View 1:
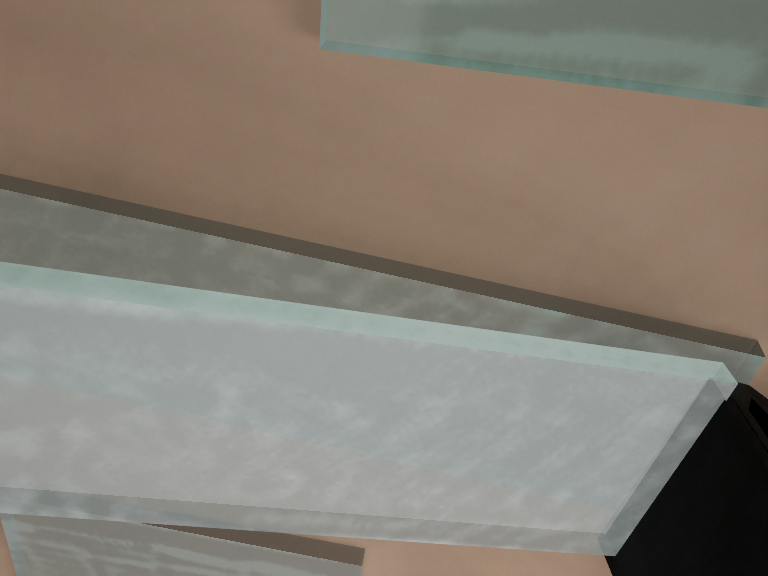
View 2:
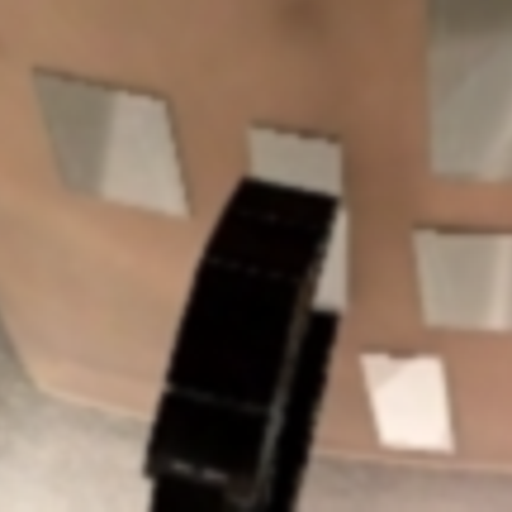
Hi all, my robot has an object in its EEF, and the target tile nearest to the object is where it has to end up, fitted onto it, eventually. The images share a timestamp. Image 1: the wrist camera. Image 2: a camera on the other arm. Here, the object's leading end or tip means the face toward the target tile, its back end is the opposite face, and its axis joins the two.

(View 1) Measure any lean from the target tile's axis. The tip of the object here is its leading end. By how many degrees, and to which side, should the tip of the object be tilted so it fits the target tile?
13° to the right
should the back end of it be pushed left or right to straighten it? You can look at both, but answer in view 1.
left
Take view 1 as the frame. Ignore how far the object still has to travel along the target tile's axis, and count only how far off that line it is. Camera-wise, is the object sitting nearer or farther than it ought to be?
nearer
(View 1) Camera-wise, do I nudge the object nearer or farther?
farther
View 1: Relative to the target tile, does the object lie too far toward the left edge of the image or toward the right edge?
It lies too far toward the left edge.
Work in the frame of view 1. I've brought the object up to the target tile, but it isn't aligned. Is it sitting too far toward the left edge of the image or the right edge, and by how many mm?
The left edge, 2 mm
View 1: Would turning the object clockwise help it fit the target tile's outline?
No.
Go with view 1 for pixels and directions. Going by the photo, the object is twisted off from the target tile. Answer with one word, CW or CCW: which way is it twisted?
CW
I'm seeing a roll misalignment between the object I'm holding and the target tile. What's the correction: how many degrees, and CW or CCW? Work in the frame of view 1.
4° CCW
